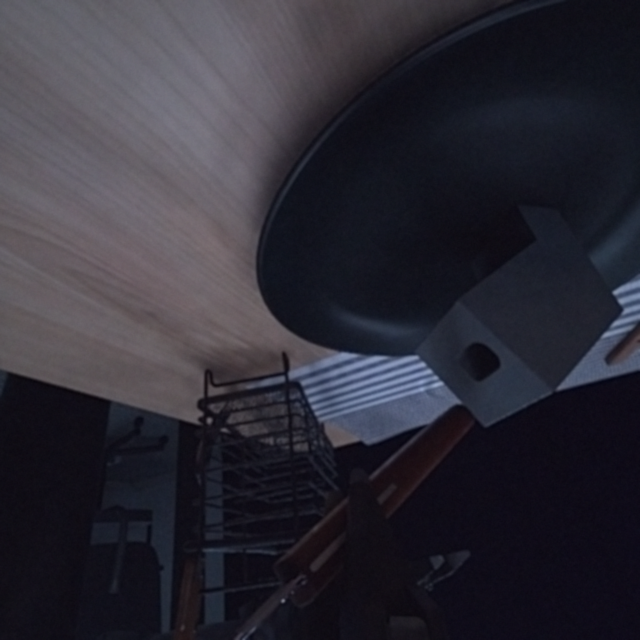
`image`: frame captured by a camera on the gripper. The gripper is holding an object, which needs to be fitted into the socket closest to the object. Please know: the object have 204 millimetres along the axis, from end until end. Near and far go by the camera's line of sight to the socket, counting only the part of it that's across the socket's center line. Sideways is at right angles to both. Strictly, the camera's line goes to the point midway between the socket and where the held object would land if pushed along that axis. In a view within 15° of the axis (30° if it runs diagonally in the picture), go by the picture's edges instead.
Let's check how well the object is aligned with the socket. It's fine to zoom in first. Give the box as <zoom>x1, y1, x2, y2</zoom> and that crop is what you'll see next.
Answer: <zoom>300, 320, 540, 560</zoom>
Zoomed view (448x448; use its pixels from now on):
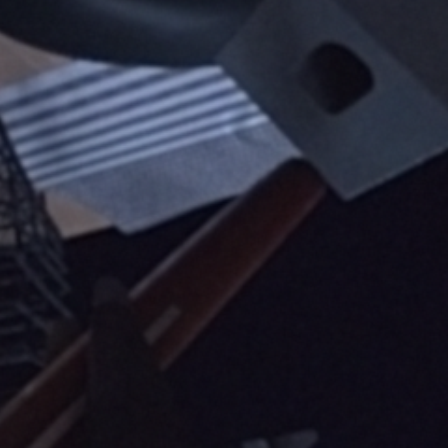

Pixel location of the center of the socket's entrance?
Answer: [332, 77]

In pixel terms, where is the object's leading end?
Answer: [293, 183]

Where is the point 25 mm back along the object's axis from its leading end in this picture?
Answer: [243, 232]

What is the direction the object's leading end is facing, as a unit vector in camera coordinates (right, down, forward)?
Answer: [0.66, -0.21, 0.72]

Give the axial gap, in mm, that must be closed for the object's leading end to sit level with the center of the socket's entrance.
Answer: 9.5 mm

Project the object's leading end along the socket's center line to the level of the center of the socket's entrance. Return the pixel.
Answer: [317, 159]

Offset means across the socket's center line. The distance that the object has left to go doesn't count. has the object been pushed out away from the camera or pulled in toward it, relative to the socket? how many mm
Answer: pushed out away from the camera, 25.2 mm

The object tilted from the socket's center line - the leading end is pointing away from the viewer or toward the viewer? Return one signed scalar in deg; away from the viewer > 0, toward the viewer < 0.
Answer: 22

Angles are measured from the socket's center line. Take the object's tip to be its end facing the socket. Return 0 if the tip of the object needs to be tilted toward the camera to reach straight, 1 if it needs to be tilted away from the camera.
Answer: 0

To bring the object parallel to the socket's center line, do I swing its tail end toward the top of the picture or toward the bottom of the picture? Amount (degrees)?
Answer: Down, 1 deg

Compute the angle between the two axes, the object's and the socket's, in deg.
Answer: 22 deg
